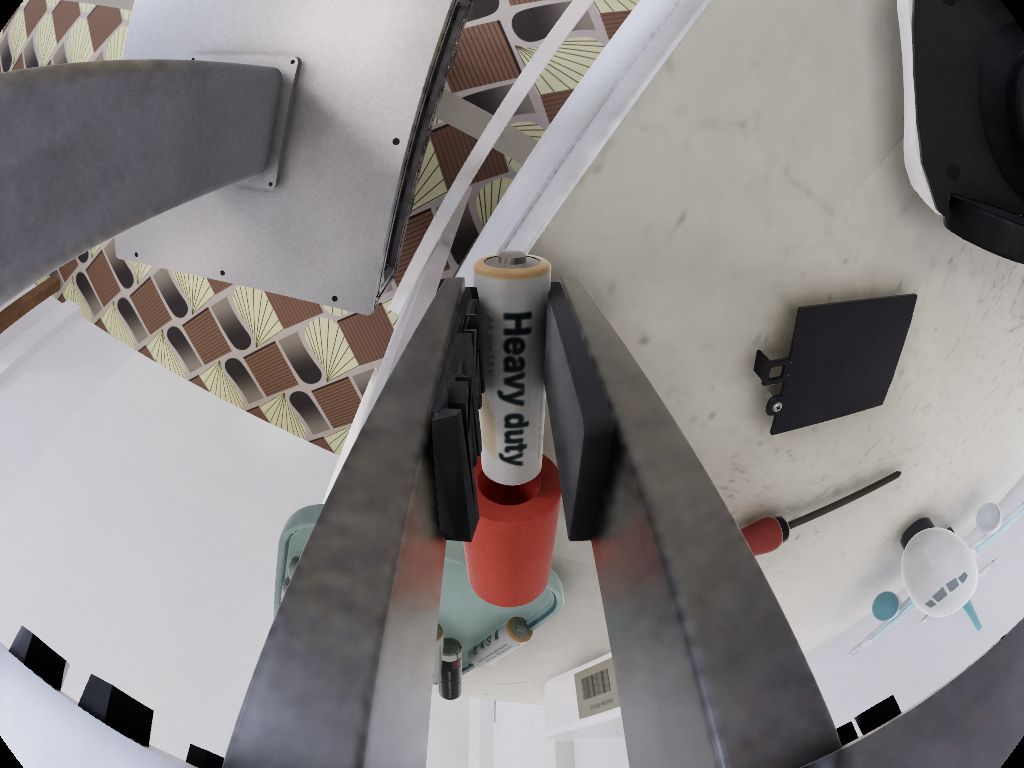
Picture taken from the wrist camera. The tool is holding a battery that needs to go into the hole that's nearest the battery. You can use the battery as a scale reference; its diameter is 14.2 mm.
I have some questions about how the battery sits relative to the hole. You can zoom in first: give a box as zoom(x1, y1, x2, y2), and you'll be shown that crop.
zoom(300, 200, 600, 500)
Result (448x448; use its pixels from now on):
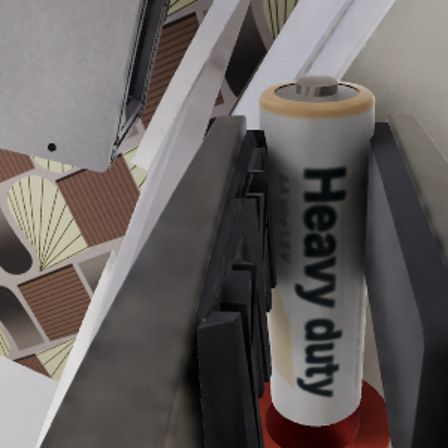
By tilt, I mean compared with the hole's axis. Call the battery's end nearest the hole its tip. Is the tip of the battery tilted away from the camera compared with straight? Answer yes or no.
no
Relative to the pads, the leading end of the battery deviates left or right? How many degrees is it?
0 deg
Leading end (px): [316, 398]
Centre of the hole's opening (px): [312, 419]
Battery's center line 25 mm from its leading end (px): [316, 262]
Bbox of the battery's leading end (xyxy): [271, 370, 360, 429]
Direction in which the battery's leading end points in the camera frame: [0.00, 0.86, 0.51]
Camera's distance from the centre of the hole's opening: 10.6 cm
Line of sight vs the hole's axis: 42 deg
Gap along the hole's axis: 0.0051 m
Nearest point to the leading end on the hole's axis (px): [312, 397]
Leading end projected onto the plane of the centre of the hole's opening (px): [315, 420]
